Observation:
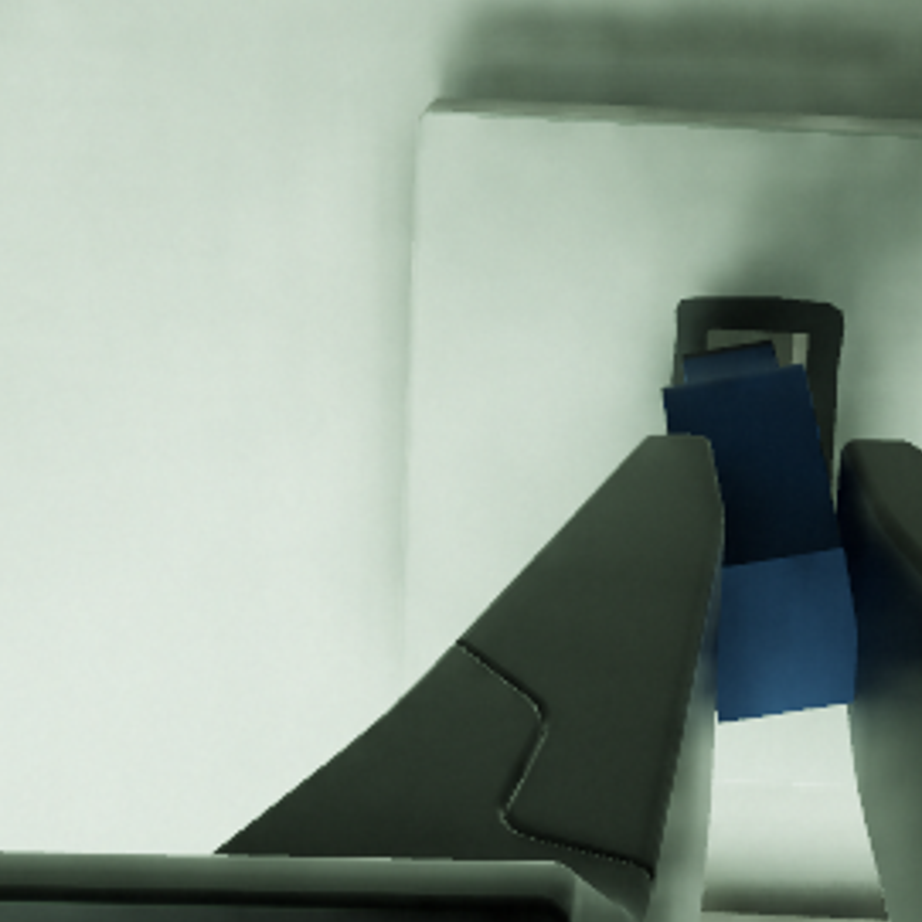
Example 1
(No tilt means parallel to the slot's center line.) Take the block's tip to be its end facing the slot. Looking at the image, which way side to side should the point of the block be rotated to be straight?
Left
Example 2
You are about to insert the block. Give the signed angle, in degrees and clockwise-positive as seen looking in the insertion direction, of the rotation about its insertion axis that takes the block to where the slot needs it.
+14°
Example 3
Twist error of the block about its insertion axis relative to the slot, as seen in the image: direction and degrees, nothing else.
counterclockwise 14°
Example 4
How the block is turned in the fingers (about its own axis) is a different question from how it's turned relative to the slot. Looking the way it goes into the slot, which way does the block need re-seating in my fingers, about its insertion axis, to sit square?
Clockwise
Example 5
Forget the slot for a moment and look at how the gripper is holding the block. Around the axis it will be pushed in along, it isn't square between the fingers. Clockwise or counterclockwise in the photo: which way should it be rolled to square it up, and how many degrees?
clockwise, 11 degrees
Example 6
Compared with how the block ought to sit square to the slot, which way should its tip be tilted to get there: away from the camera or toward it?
Away from the camera
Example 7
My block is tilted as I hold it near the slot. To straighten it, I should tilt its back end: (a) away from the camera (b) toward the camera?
b
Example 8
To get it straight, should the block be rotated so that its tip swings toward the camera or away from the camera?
Away from the camera
